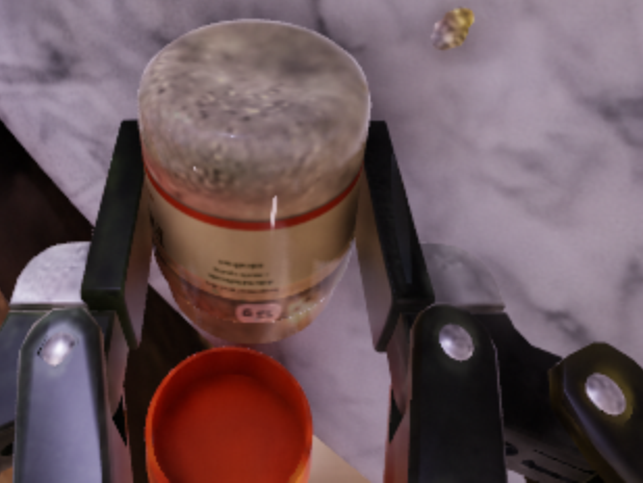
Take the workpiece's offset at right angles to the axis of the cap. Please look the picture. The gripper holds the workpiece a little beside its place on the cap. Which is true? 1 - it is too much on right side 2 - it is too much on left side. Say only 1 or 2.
1

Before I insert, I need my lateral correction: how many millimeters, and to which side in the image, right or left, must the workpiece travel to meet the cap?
5.2 mm, left

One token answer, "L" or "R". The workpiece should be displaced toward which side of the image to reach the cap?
L

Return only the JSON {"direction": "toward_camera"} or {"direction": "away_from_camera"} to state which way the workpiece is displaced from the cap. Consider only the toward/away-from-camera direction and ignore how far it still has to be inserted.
{"direction": "toward_camera"}

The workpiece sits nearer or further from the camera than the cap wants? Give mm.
Nearer, 2.4 mm.

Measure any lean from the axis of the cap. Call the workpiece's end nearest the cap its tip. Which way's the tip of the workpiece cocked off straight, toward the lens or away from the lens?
Away
